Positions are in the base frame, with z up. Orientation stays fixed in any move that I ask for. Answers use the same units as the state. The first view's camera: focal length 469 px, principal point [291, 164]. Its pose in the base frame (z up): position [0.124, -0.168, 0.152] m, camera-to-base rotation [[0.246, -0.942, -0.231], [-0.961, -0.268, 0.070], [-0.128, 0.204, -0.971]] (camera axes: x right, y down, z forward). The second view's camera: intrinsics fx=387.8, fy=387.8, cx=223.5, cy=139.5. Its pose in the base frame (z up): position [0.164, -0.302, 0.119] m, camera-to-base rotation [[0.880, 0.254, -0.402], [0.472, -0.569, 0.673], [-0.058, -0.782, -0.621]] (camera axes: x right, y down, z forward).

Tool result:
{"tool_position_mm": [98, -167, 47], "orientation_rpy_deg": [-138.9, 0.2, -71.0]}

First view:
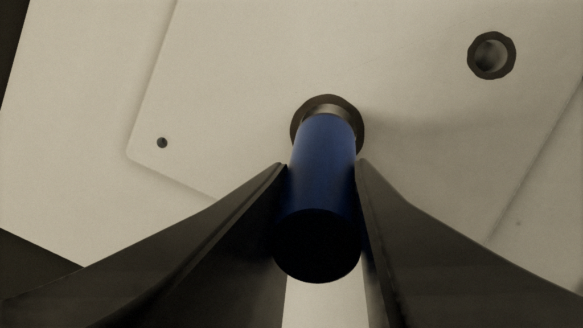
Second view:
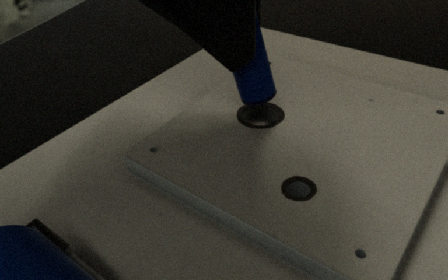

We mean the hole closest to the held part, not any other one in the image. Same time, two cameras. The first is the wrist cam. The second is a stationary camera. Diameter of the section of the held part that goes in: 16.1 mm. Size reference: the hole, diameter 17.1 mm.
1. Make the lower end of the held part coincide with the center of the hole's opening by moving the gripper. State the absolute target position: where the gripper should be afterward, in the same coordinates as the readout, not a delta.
[98, -167, 37]

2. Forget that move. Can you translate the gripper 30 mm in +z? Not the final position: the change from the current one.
[0, 0, 30]

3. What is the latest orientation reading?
[-138.9, 0.2, -71.0]
